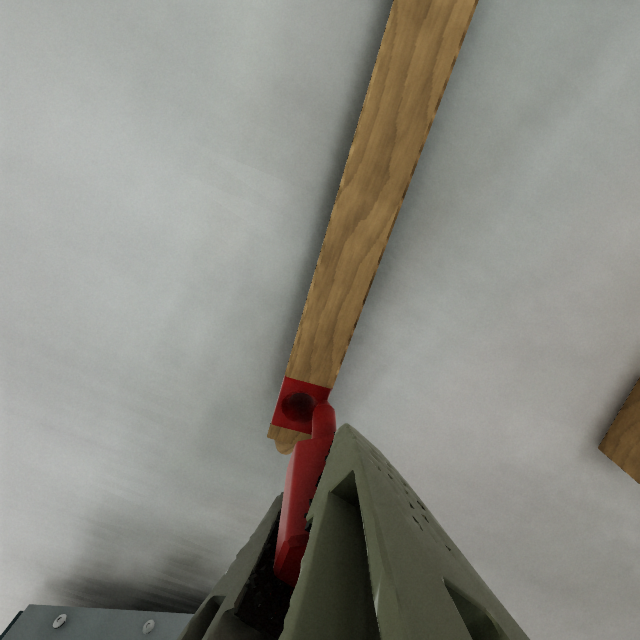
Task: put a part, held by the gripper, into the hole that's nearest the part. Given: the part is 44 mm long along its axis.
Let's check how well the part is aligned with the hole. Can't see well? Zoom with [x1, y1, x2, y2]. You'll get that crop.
[250, 350, 380, 480]
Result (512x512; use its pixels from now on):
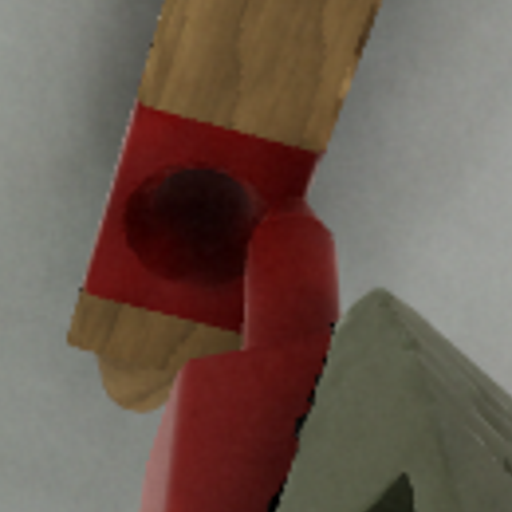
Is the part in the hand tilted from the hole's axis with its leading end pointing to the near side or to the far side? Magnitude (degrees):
0 deg
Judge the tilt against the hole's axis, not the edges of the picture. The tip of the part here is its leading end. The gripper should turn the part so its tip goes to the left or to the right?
So the tip goes to the right.
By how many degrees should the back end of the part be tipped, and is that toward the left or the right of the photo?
2°, toward the left.
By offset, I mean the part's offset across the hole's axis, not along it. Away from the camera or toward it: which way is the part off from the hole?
toward
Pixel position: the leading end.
(291, 209)
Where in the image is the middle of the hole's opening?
(199, 225)
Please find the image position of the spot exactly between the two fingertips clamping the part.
(299, 498)
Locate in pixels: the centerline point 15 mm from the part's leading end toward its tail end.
(293, 350)
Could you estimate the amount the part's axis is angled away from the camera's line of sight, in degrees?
38
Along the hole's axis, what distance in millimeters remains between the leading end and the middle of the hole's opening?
0.5 mm
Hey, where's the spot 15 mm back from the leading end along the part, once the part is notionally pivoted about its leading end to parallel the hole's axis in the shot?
(287, 350)
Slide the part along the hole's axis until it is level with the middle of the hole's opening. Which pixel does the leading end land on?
(291, 206)
